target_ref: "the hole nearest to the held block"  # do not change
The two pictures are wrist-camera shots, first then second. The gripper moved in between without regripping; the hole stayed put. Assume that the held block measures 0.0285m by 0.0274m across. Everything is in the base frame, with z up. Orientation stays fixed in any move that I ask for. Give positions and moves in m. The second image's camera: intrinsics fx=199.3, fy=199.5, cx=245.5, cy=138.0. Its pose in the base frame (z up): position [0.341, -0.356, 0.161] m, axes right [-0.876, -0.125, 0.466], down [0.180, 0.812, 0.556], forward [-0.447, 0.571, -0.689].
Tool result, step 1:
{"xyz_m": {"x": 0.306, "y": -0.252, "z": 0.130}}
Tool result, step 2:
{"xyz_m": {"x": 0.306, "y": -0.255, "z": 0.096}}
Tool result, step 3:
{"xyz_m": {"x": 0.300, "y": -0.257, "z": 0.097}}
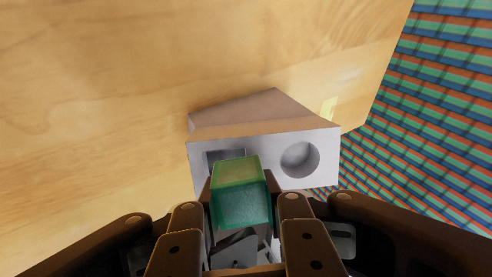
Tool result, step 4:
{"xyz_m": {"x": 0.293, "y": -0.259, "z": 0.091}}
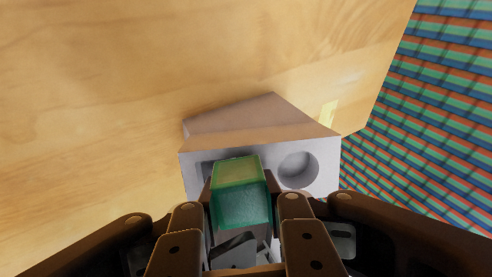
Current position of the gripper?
{"x": 0.293, "y": -0.259, "z": 0.091}
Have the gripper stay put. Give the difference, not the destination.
{"x": 0.000, "y": 0.000, "z": 0.000}
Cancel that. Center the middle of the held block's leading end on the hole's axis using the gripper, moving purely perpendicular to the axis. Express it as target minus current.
{"x": 0.012, "y": 0.005, "z": -0.004}
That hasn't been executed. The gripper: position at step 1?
{"x": 0.306, "y": -0.252, "z": 0.130}
